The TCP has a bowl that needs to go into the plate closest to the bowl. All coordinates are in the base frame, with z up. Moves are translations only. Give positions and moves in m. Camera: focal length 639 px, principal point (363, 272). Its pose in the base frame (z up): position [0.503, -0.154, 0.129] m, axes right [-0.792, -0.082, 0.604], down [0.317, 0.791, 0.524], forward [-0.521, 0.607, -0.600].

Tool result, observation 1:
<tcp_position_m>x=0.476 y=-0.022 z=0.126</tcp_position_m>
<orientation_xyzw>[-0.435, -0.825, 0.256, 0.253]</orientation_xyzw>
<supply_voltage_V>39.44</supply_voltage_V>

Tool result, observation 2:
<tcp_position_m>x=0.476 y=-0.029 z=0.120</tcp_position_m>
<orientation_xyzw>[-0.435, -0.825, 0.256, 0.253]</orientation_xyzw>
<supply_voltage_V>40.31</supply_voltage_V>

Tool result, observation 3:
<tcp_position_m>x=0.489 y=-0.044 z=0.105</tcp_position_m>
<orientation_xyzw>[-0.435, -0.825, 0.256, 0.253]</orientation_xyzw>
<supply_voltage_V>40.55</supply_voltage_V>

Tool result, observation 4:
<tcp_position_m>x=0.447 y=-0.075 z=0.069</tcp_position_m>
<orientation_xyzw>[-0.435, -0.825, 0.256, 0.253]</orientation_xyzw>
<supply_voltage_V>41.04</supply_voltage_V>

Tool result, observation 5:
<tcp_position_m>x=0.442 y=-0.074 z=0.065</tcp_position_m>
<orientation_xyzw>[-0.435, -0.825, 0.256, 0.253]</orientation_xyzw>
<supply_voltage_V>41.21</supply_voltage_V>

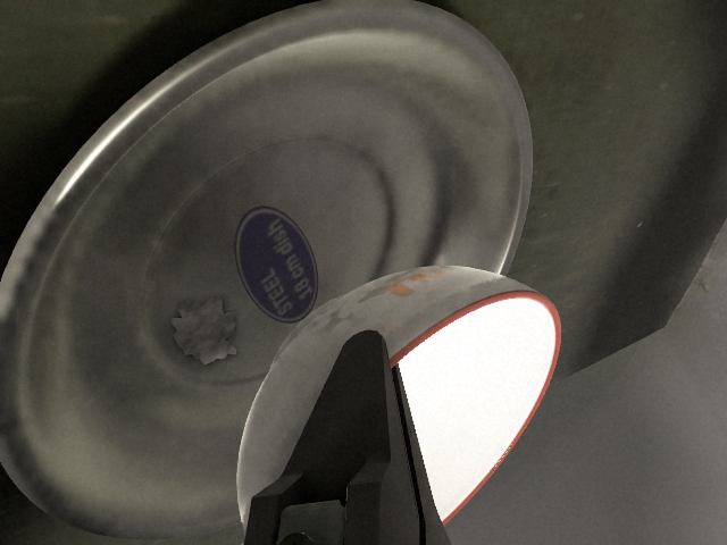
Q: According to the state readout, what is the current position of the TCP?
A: x=0.442 y=-0.074 z=0.065
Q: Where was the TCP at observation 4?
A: x=0.447 y=-0.075 z=0.069
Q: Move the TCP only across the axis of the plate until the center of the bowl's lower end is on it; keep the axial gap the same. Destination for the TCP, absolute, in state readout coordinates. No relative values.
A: x=0.437 y=-0.078 z=0.065
